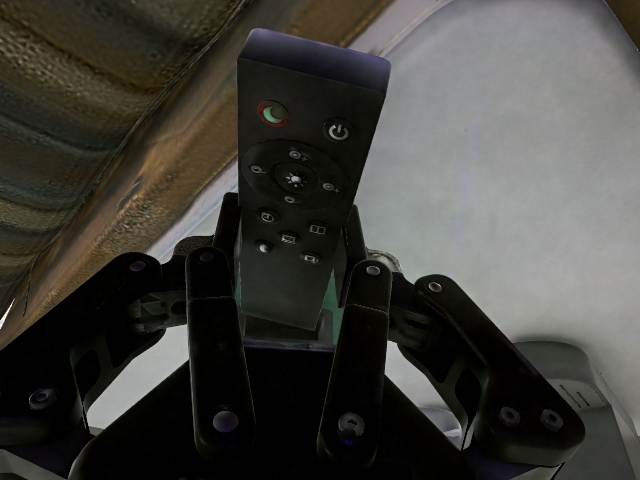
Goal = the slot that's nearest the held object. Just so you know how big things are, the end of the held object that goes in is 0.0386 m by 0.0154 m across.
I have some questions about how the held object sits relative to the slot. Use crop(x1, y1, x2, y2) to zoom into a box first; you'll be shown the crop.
crop(120, 60, 430, 370)
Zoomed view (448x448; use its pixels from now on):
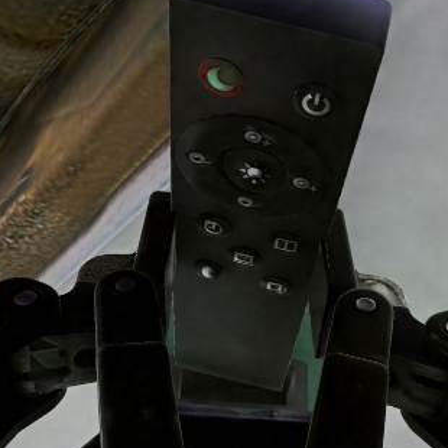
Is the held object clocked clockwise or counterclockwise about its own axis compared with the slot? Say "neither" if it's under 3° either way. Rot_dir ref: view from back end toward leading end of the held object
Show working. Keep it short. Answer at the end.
Across its leading end, its midline runs from (180, 347) to (285, 373)
Matched to the slot, that would run from (178, 357) to (286, 364)
So it's rolled about 11° clockwise
So: clockwise
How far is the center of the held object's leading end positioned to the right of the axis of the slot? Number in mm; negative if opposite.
-2.9
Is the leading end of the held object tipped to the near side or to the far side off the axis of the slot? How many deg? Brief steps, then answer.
If it were straight, the held object would be seen about 28° from end-on
It's seen about 25° from end-on
Its back end leans 28 - 25 = 3° to the near side, so its leading end points to the far side
So: far side, 3°
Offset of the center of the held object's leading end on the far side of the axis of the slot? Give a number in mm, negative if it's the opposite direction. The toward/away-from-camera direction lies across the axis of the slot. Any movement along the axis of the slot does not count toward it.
6.5
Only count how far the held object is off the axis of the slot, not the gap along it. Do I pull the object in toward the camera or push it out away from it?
Pull it in toward the camera, 6.5 mm.
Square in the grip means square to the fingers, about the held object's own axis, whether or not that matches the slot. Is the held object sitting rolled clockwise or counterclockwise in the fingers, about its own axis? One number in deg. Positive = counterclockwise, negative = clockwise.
-11
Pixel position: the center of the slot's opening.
(238, 379)
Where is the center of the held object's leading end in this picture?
(233, 360)
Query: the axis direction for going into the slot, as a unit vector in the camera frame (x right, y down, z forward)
[-0.14, 0.59, 0.80]
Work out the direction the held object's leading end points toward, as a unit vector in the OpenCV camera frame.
[-0.13, 0.55, 0.83]
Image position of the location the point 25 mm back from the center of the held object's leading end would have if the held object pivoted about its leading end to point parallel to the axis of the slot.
(238, 324)
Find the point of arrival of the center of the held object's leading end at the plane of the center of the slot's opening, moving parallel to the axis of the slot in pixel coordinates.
(232, 362)
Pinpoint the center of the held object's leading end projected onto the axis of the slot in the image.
(238, 378)
